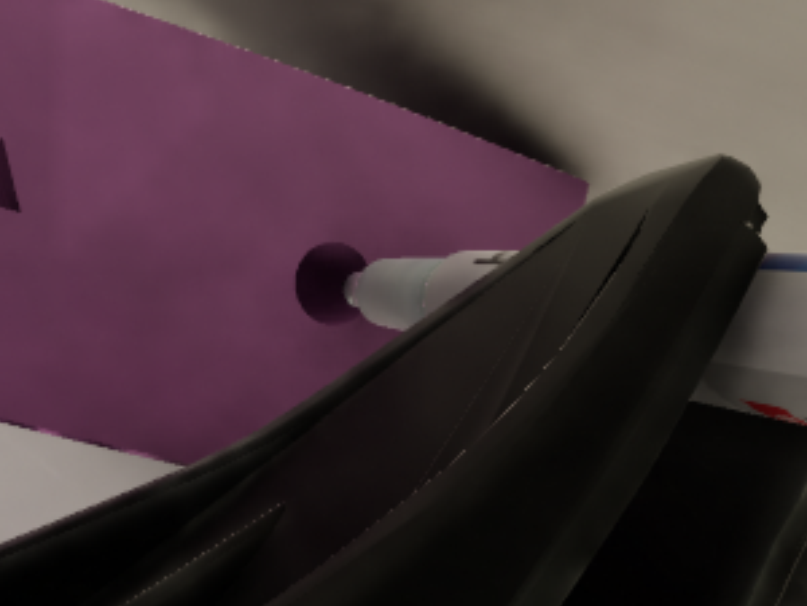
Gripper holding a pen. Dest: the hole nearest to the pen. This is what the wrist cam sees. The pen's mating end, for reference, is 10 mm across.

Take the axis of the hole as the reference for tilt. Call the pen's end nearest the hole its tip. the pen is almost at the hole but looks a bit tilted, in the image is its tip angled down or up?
its tip is angled up.
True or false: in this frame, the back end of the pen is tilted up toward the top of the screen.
False
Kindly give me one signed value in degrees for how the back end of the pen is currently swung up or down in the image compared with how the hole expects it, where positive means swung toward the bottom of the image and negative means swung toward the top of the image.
+3.2°
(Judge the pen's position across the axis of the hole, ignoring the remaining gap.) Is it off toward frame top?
No
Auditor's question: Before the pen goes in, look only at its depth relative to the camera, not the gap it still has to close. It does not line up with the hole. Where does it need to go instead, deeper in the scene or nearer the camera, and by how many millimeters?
Nearer the camera, 2 mm
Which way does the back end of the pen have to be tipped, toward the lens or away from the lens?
Away from the lens
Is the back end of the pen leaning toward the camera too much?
Yes
